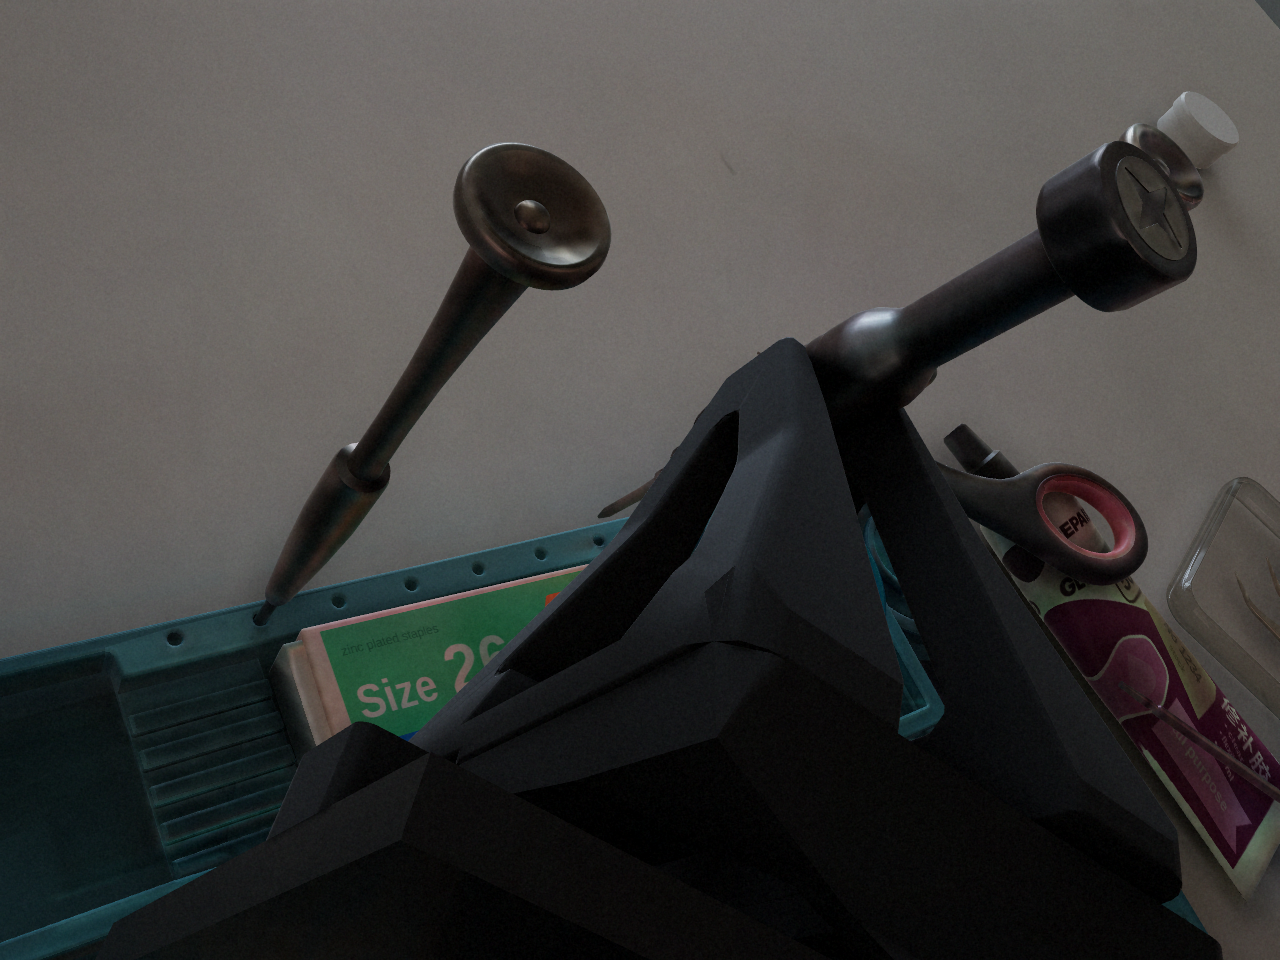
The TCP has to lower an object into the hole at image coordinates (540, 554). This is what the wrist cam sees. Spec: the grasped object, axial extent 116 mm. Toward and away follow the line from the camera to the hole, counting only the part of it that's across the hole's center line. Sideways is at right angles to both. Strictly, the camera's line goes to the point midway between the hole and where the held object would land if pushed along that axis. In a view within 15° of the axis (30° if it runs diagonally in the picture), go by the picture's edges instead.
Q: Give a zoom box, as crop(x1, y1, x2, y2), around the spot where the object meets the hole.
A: crop(440, 380, 690, 630)
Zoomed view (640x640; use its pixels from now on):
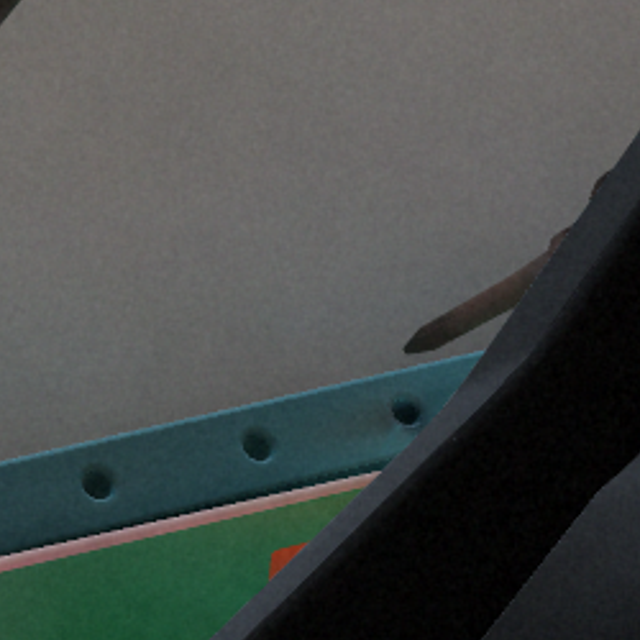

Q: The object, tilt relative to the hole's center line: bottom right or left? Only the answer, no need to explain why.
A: Left

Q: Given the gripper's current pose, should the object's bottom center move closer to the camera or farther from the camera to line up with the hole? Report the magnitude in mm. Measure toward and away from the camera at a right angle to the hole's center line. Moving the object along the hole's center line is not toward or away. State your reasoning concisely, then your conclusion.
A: Bottom at (406, 350), hole at (258, 446)
Gap along the axis ≈ 30.8 mm
Pushed straight in, it lands at (252, 534)
Its miss has a component of 72.6 px closer to the camera
Scale that way ≈ 10.01 px/mm
Offset = 72.6 / 10.01 = 7.3 mm
Final answer: Farther, 7.3 mm

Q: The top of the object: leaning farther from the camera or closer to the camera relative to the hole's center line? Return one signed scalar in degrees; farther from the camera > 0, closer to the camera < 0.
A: -4
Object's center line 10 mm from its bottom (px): (481, 308)
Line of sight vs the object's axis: 38 degrees
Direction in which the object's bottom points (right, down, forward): [-0.56, 0.32, 0.76]
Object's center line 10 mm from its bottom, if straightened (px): (463, 281)
